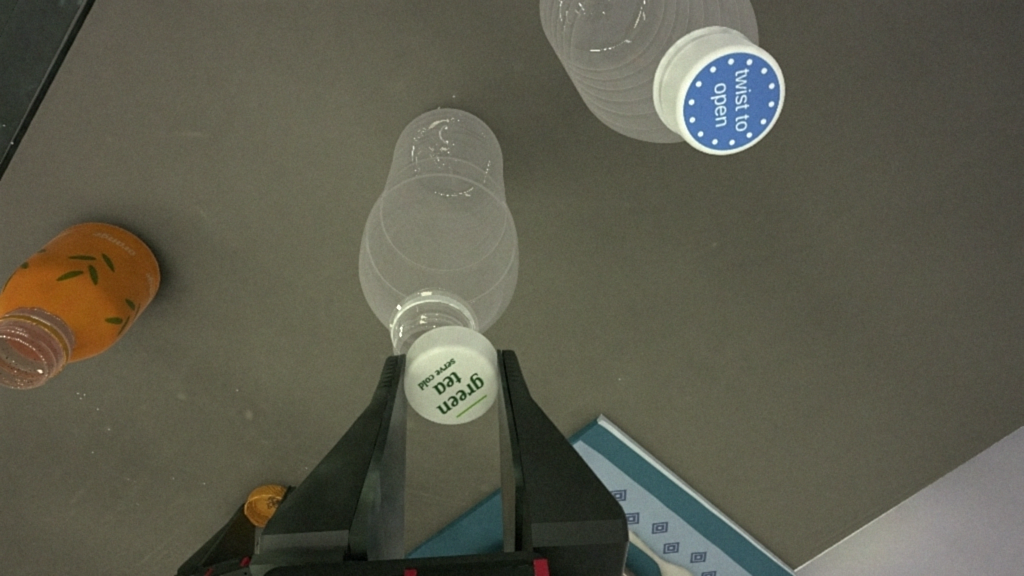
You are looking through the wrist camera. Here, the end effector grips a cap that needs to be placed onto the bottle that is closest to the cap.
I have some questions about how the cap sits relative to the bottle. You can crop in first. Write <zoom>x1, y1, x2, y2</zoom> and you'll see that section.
<zoom>340, 250, 520, 430</zoom>
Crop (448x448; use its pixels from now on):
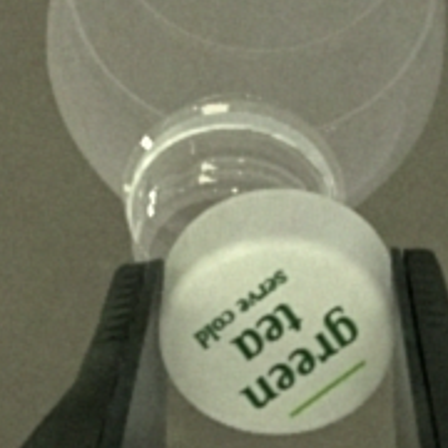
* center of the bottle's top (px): x=228, y=264
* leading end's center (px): x=279, y=288
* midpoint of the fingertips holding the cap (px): x=281, y=351
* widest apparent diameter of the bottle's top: 181 px
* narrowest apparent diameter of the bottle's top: 145 px
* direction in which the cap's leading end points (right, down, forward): [-0.07, -0.43, 0.90]
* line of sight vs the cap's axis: 33°
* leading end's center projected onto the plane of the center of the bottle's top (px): x=281, y=249
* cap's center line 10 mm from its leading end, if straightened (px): x=277, y=336
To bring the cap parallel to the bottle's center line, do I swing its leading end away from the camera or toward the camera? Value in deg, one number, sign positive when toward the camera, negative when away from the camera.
5
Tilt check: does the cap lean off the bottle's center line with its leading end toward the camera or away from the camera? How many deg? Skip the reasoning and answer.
away, 5°
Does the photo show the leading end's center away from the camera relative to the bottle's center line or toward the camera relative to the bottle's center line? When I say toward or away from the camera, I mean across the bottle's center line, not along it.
toward
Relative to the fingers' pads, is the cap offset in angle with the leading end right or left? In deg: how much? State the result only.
0°
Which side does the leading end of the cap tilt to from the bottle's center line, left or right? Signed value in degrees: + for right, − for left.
0
